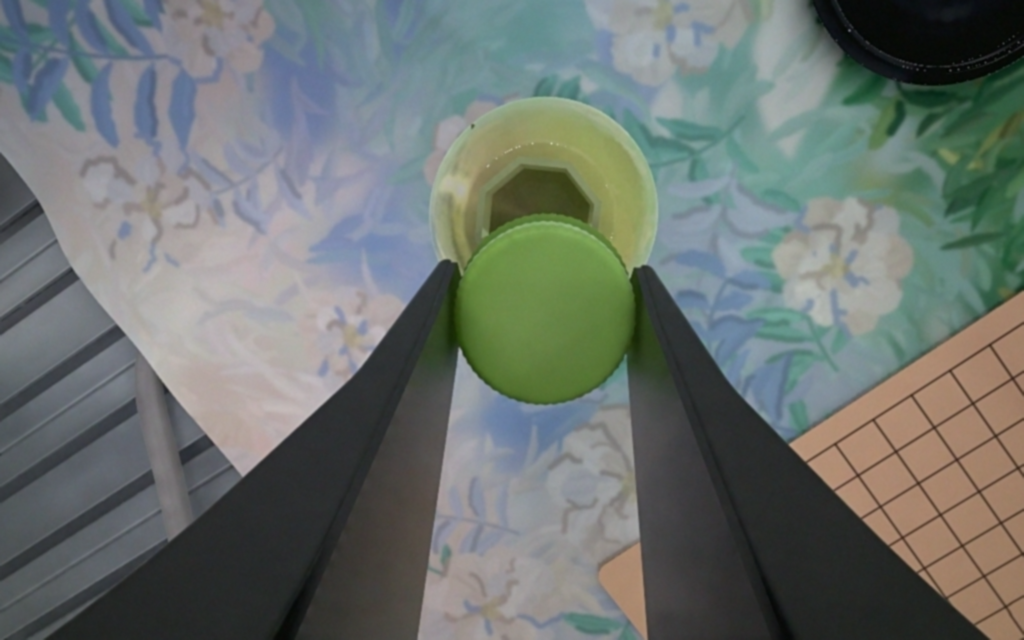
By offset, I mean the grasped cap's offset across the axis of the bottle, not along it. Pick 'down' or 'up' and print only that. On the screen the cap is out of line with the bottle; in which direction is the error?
down

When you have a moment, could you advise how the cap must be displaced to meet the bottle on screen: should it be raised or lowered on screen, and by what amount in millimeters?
Raised, 15 mm

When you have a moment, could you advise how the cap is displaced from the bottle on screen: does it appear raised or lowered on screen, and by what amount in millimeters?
Lowered, 15 mm

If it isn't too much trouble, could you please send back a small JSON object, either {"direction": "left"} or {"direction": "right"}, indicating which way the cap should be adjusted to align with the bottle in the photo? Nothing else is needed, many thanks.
{"direction": "left"}

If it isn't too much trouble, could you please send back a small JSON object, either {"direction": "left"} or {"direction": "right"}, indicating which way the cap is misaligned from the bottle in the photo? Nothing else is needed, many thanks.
{"direction": "right"}
